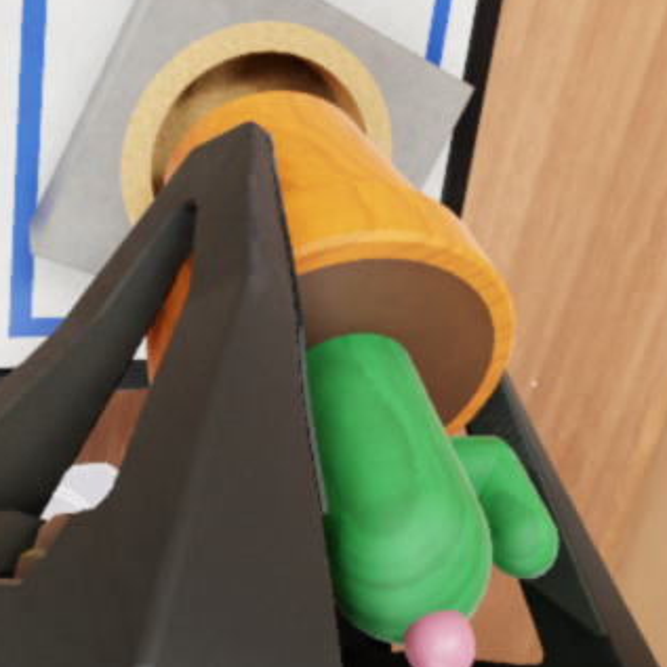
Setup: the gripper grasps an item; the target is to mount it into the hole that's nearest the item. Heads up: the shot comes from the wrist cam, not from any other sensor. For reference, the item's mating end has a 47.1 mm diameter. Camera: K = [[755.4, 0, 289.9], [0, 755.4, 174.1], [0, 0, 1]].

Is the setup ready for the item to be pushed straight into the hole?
Not yet. Swing the item's tail end 6.0° right and 17.3° up in the image, pivoting on its leading end. Move the item 1.9 mm right. Then slide it straight in.
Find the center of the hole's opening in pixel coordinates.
(264, 165)
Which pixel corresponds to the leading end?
(267, 181)
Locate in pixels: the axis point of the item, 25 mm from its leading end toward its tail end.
(295, 255)
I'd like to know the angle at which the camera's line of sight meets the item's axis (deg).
36.5°
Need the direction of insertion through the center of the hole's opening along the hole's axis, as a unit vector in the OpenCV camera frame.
[-0.35, -0.27, 0.90]
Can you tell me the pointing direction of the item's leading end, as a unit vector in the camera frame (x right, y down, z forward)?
[-0.23, -0.55, 0.80]
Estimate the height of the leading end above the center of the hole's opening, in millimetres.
7.7 mm
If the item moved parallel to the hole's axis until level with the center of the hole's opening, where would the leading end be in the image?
(256, 171)
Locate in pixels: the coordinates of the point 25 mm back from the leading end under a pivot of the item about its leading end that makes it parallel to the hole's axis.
(311, 219)
